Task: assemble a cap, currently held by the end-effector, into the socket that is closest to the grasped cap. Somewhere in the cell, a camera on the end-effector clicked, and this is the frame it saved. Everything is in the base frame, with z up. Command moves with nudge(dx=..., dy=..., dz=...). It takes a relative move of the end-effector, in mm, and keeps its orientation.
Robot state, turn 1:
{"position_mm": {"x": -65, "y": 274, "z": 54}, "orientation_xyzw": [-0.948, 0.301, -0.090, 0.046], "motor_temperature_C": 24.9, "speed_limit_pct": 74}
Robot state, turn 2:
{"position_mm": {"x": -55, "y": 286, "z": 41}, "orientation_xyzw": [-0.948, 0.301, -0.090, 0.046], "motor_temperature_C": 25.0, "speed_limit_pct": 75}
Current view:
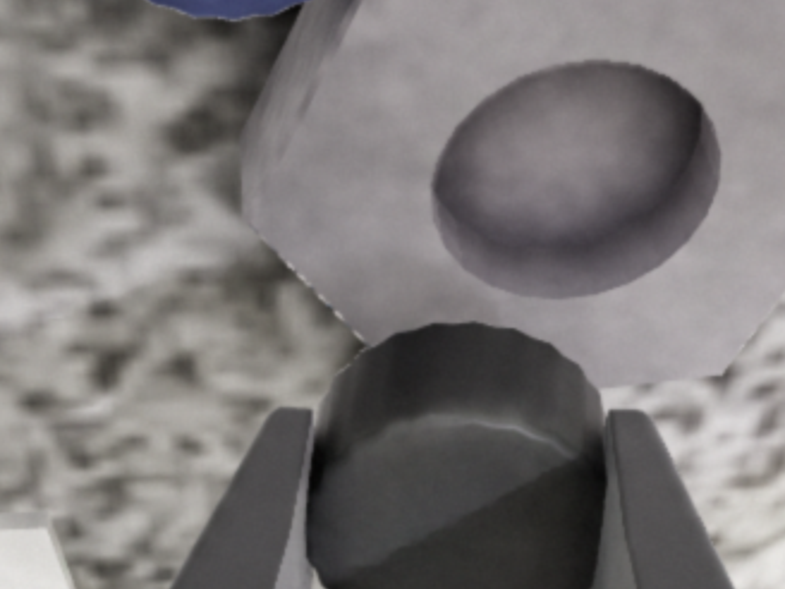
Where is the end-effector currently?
{"x": -55, "y": 286, "z": 41}

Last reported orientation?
[-0.948, 0.301, -0.090, 0.046]

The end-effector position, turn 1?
{"x": -65, "y": 274, "z": 54}

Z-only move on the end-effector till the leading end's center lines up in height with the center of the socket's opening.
nudge(dx=0, dy=0, dz=-23)
